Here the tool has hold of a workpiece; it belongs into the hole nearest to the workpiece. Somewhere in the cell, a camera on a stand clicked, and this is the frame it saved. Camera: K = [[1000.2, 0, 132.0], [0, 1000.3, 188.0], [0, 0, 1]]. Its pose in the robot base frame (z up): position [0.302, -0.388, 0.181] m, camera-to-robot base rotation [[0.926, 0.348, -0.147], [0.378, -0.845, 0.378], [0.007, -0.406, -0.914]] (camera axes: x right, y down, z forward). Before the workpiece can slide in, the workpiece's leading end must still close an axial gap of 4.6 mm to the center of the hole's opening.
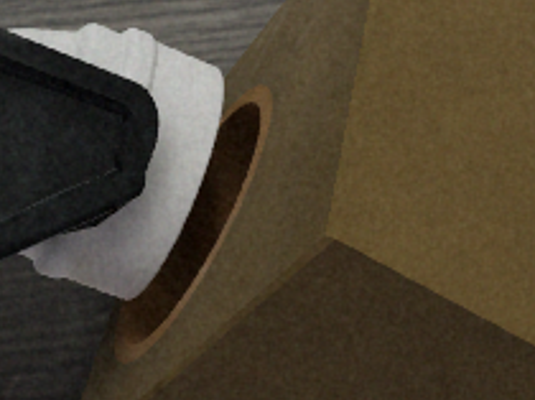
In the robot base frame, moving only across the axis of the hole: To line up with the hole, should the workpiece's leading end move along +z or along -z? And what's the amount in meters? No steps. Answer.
0.001 m -z

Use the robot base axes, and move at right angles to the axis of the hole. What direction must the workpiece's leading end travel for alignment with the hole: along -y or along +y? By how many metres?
0.003 m -y

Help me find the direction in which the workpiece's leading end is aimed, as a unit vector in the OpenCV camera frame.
[0.92, 0.36, 0.18]

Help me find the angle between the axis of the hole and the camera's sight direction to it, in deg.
77.4

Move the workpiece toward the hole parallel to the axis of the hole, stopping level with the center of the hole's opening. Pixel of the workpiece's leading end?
(199, 199)

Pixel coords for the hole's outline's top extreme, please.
(251, 101)

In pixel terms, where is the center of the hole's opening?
(188, 221)

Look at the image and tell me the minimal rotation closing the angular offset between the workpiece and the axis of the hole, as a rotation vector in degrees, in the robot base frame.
[-2, 1, -6]

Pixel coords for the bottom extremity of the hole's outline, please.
(125, 341)

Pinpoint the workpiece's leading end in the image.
(169, 183)

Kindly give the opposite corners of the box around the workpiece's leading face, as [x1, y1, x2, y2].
[121, 67, 224, 300]

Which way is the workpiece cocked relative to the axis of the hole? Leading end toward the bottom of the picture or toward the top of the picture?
up

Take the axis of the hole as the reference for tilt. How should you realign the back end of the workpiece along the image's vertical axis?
Tilt it up

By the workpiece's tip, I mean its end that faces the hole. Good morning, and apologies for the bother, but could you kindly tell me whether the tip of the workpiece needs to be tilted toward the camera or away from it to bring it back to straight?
Toward

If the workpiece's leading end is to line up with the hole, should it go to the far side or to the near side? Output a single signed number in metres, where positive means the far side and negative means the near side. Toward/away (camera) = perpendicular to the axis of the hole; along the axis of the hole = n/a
-0.001
